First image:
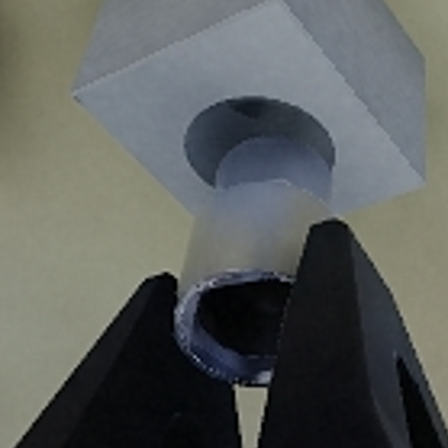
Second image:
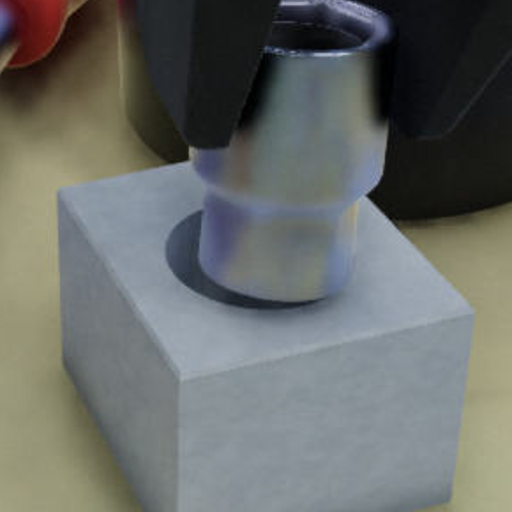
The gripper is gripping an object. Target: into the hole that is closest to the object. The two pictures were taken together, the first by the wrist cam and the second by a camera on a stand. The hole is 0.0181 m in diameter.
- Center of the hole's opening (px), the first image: [259, 152]
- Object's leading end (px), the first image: [274, 183]
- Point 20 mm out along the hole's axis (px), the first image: [239, 286]
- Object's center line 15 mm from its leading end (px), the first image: [264, 267]
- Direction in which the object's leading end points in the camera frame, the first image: [0.08, -0.59, 0.80]
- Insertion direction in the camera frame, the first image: [0.10, -0.71, 0.70]
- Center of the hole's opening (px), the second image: [258, 252]
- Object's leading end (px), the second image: [274, 266]
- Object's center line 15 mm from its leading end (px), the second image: [288, 121]
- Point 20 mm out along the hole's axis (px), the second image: [266, 75]
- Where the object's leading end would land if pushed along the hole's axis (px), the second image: [274, 277]
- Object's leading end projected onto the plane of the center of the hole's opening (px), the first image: [275, 174]
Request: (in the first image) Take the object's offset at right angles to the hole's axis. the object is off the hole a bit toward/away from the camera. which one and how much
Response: away, 4 mm
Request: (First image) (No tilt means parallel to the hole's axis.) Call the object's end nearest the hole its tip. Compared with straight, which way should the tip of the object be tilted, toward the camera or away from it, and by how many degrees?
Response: Toward the camera, 9.3°
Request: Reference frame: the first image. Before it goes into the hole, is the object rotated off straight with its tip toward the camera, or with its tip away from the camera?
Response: It's rotated with its tip away from the camera.
